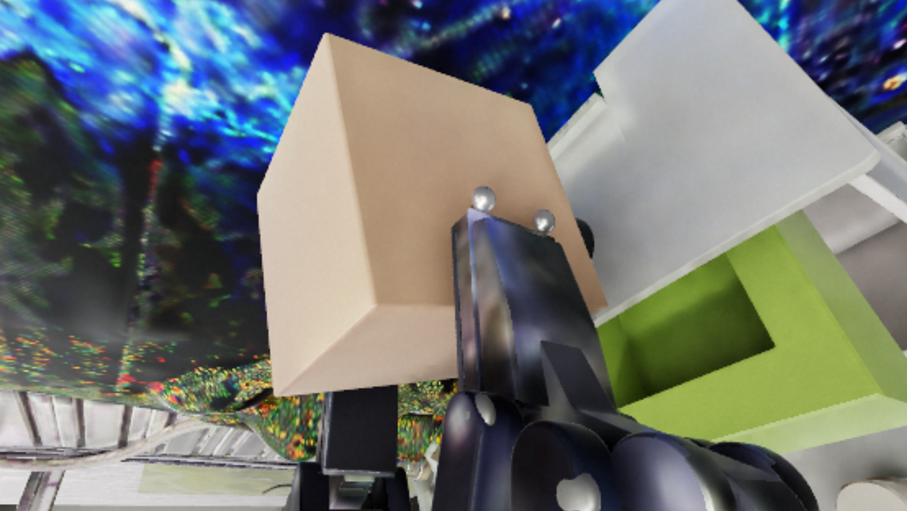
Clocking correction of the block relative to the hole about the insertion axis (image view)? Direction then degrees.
CCW 5 deg
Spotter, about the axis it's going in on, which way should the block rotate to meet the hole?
Counterclockwise
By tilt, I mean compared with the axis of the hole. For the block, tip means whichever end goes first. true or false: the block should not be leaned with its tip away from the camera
true
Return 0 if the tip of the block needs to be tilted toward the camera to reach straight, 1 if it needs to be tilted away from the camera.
0
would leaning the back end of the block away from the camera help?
yes
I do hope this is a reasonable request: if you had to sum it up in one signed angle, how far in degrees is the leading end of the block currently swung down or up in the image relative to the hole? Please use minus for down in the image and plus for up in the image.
+10°
